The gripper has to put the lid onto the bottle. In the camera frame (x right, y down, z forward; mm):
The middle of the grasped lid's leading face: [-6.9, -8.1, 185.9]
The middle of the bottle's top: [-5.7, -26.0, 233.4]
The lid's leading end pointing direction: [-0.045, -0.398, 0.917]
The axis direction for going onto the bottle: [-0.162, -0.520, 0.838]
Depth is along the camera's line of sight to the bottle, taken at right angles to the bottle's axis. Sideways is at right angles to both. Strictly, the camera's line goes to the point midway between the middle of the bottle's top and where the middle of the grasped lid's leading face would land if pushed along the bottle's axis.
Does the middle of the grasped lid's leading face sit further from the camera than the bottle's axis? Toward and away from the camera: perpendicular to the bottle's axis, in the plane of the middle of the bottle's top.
No

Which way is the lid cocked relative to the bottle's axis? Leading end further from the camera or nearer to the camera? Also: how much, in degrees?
Further, 9.8 degrees

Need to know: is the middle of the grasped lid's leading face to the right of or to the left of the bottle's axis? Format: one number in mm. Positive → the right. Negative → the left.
-6.5

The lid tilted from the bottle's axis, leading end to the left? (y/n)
No
